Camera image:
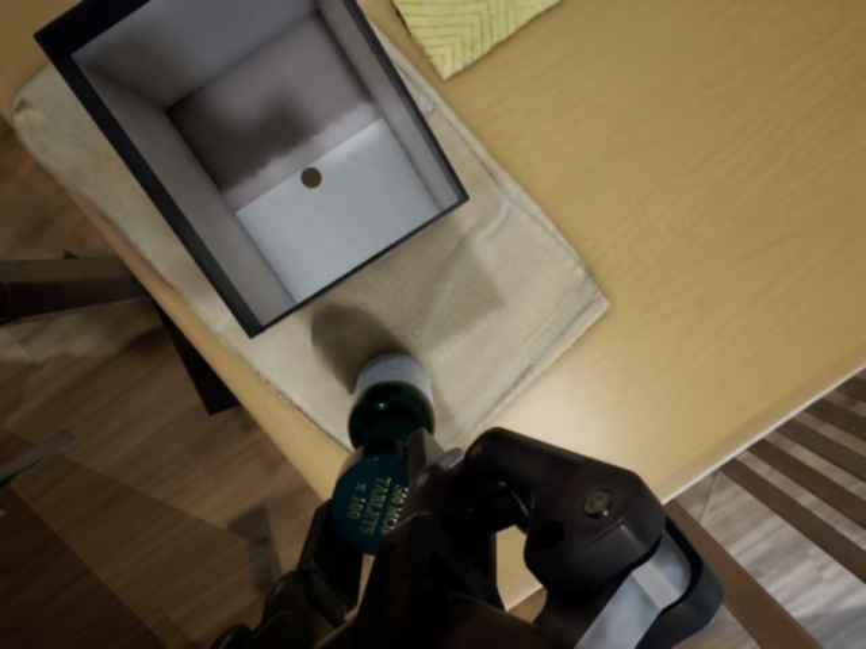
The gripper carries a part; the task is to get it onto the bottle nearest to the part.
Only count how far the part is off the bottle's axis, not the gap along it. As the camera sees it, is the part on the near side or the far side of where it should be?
the near side
